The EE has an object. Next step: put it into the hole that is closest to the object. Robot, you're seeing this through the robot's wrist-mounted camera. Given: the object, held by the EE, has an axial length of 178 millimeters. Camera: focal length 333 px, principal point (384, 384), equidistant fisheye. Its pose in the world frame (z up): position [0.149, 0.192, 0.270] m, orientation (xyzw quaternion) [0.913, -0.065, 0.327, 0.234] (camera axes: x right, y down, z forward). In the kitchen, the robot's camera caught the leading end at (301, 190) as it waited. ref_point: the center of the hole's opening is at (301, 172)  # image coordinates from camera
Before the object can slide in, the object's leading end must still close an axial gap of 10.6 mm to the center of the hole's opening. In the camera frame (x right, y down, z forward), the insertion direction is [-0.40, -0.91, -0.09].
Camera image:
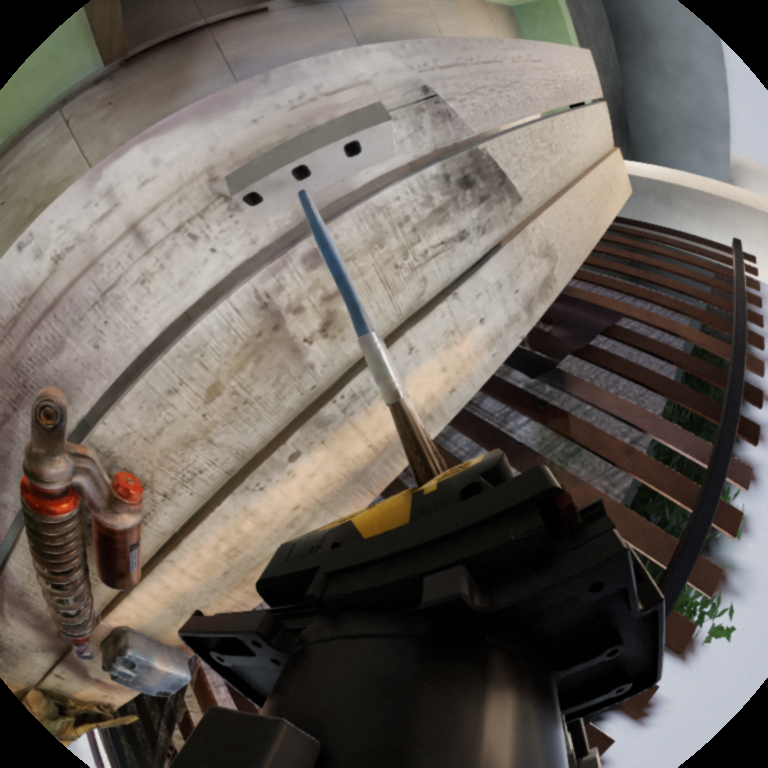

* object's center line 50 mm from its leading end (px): (330, 252)
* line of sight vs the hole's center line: 56°
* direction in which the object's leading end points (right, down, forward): [-0.41, -0.90, 0.11]
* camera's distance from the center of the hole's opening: 21.4 cm
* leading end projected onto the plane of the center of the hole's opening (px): (295, 177)
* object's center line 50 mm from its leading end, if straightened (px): (331, 260)

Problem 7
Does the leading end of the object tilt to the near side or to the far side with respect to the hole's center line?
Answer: far side

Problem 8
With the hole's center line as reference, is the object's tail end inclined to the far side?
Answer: no

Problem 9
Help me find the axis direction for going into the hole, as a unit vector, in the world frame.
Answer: [-0.11, 0.84, -0.54]

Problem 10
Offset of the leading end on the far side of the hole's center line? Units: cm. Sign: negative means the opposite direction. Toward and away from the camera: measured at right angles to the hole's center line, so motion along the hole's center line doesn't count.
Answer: 0.28

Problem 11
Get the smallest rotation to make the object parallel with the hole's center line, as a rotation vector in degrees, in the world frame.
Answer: [10, 4, 4]

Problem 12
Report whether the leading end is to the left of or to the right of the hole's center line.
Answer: left

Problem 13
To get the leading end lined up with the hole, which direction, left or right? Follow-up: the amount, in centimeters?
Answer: right, 0.44 cm
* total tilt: 12°
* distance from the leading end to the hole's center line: 0.52 cm
